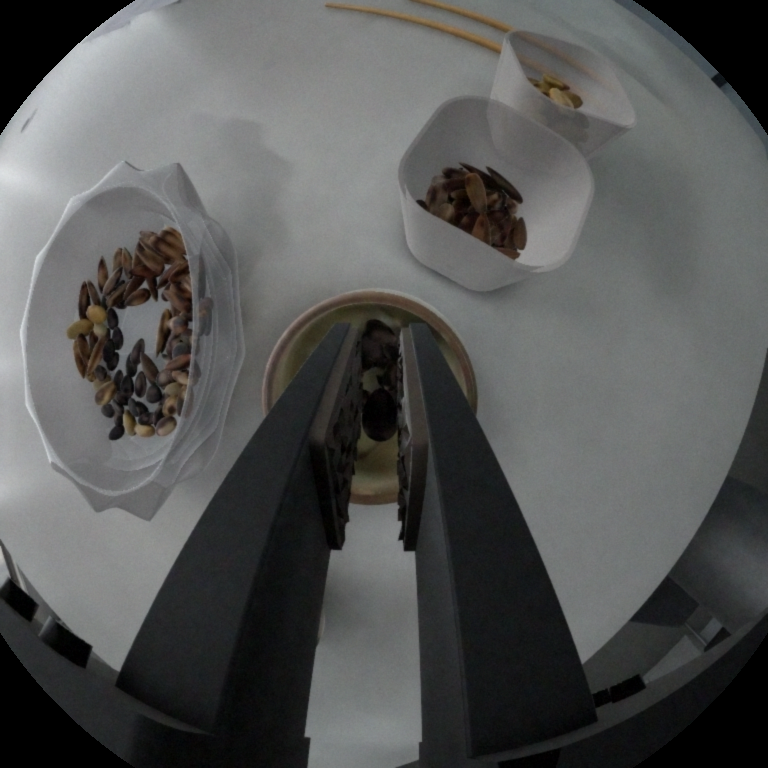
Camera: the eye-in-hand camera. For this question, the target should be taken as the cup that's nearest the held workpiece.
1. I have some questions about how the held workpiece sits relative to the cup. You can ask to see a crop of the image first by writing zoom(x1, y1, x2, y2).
zoom(210, 220, 620, 630)
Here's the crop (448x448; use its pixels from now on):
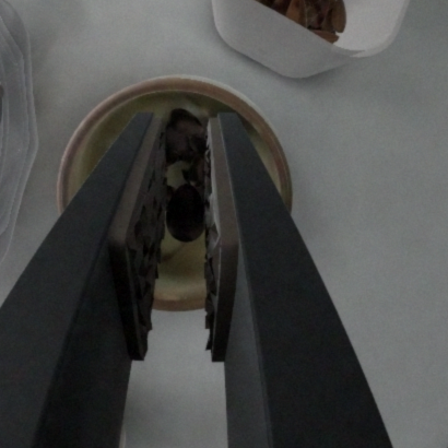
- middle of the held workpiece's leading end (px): (186, 212)
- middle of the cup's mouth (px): (171, 201)
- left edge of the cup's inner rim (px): (63, 200)
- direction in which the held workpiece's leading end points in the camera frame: [-0.05, 0.07, 1.00]
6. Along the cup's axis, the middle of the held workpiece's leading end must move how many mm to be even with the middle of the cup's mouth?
Hard to tell from nearly end-on: roughly 0 to 9 mm. A side view would help.
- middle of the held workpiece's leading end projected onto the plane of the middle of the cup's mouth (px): (187, 210)
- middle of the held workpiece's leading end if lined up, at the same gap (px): (169, 203)
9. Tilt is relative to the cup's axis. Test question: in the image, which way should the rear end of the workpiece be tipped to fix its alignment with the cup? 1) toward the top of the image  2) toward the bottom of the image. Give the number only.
2
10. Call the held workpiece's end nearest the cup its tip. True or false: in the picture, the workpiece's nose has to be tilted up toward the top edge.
True
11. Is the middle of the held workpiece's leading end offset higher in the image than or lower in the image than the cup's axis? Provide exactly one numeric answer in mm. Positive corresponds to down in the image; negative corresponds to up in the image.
2.2
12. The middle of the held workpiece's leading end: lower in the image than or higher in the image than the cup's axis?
lower
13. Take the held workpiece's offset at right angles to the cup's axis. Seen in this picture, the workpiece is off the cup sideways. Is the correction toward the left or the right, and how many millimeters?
Toward the left, 4.2 mm
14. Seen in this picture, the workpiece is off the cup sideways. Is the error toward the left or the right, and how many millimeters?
Toward the right, 4.2 mm
